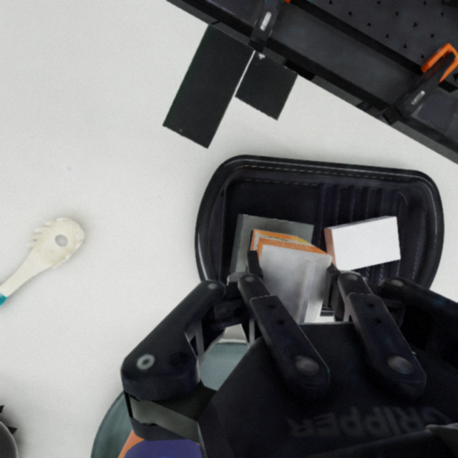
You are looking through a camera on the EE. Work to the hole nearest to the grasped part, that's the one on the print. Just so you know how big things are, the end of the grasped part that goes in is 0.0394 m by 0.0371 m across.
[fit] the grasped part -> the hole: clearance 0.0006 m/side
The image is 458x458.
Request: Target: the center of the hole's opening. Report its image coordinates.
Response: (269, 254)
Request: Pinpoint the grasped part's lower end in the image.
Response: (272, 253)
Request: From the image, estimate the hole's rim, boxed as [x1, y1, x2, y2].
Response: [245, 230, 294, 276]
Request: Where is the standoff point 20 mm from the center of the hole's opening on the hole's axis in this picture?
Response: (276, 258)
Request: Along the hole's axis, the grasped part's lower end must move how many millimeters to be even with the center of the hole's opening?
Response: Hard to tell from this far: roughly 0 to 16 mm. A closer look would settle it.
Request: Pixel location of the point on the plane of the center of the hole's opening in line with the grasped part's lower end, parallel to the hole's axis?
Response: (269, 251)
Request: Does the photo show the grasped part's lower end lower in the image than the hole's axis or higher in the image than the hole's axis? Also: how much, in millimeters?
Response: higher, 2.4 mm
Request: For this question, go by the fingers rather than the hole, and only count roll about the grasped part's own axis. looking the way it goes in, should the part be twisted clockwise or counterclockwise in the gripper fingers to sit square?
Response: counterclockwise
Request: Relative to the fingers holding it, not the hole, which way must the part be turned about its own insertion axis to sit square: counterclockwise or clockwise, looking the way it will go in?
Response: Counterclockwise
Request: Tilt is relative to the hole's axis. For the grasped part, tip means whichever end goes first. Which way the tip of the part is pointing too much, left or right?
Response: It points too much to the right.
